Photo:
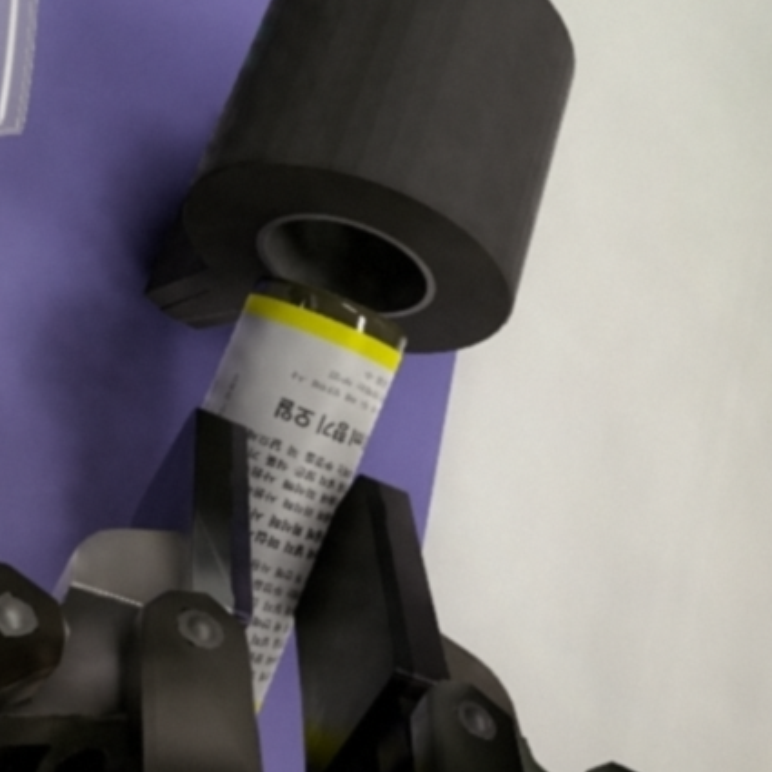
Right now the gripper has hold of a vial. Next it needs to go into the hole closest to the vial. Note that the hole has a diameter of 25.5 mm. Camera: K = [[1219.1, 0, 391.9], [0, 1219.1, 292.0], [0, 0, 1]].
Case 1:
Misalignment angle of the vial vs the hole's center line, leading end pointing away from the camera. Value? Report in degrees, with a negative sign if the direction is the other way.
-20.0
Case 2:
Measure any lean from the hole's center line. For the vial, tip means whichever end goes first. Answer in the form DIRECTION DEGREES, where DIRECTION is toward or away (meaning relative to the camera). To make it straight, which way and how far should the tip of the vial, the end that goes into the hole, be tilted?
away 20.0
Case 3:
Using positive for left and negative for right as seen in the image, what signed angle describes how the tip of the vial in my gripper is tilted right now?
-3.0°
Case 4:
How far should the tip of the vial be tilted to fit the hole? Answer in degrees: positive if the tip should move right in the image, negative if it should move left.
-3.0°
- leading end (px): (334, 303)
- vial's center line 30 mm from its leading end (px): (256, 496)
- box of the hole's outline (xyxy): [264, 219, 426, 313]
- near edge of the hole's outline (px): (359, 227)
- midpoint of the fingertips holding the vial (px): (268, 503)
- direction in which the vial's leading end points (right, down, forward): [0.37, -0.92, 0.14]
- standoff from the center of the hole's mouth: 6 mm
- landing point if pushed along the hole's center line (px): (346, 268)
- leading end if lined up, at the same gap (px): (333, 303)
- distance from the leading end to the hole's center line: 0 mm
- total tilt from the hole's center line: 20.2°
